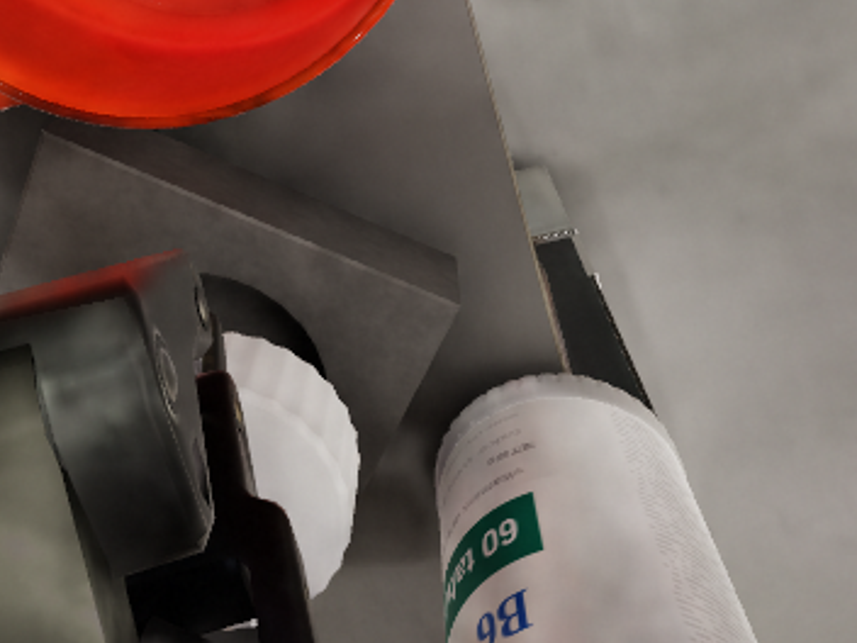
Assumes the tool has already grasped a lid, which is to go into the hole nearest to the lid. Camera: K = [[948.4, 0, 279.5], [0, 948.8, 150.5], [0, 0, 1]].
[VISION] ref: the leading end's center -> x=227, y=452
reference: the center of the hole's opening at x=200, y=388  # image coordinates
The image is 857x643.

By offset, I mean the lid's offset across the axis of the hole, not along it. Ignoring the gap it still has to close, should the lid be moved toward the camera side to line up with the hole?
Yes
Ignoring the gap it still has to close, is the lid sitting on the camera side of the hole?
No
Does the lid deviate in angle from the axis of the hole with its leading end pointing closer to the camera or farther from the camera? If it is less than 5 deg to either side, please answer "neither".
neither
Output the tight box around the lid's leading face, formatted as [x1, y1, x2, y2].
[98, 331, 359, 564]
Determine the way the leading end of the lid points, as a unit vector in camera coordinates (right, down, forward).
[0.12, -0.26, 0.96]
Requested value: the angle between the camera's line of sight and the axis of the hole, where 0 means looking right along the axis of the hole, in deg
35
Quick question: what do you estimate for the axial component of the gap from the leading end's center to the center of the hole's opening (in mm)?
12.0
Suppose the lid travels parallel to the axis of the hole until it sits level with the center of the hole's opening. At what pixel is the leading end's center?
x=237, y=416
